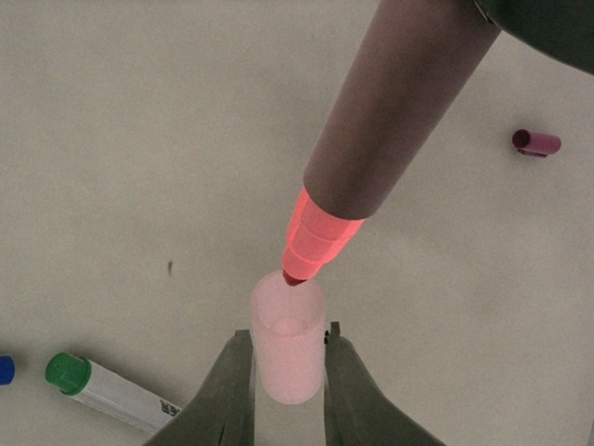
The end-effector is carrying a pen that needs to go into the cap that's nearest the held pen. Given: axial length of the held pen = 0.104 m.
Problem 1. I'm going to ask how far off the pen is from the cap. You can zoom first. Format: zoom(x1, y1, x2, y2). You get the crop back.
zoom(230, 190, 420, 380)
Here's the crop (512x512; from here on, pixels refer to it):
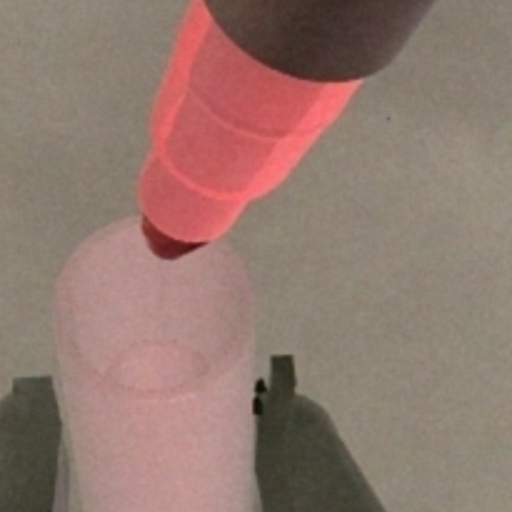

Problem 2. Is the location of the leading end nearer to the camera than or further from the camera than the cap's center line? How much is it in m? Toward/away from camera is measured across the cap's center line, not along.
Further, 0.0021 m

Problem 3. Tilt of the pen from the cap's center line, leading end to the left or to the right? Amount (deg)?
Left, 17°

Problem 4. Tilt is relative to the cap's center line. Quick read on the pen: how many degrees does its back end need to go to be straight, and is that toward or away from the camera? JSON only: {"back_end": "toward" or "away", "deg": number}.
{"back_end": "toward", "deg": 5}

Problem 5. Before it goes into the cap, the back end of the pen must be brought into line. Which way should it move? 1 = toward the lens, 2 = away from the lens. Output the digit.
1

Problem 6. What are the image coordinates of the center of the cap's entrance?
(153, 305)

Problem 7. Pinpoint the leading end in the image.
(163, 249)

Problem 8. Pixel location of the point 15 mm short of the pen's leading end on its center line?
(239, 115)

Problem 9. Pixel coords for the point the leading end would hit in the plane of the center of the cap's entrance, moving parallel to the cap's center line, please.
(164, 274)
